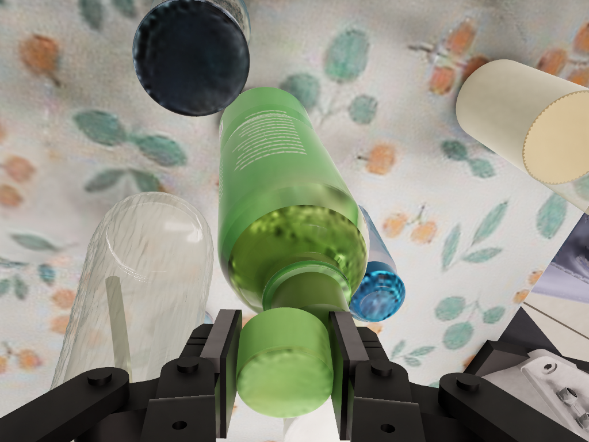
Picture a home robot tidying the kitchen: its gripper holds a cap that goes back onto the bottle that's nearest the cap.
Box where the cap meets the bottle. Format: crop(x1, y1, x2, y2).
crop(170, 212, 400, 442)
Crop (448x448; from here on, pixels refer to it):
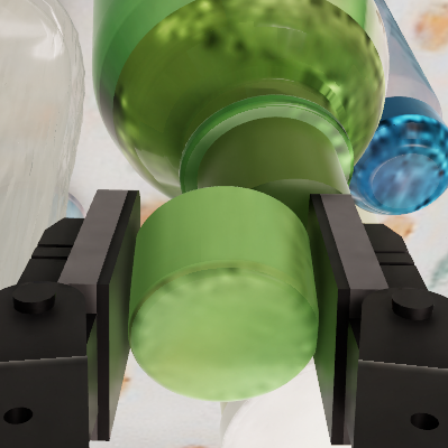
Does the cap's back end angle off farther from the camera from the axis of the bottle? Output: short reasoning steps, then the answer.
If it were straight, the cap would be seen about 44° from end-on
It's seen about 43° from end-on
Its back end leans 44 - 43 = 1° closer to the camera, so its leading end points farther from the camera
=> No
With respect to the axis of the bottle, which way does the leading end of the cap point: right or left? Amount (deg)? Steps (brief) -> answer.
Leading end at (221,255)
10 mm back along its center line: (223,300)
If it were straight, that would be at (229,301)
The difference has a component of 5.5 px left
At about 6.46 px/mm, that's 5.5 / 6.46 = 0.9 mm
Its back end leans asin(0.9 / 10) = 5° that way, so its leading end points right
=> Right, 5°
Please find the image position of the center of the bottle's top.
(284,240)
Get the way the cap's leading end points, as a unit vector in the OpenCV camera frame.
[-0.04, -0.48, 0.88]
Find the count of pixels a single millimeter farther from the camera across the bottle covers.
4.4
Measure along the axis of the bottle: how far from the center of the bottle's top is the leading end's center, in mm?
1.8 mm
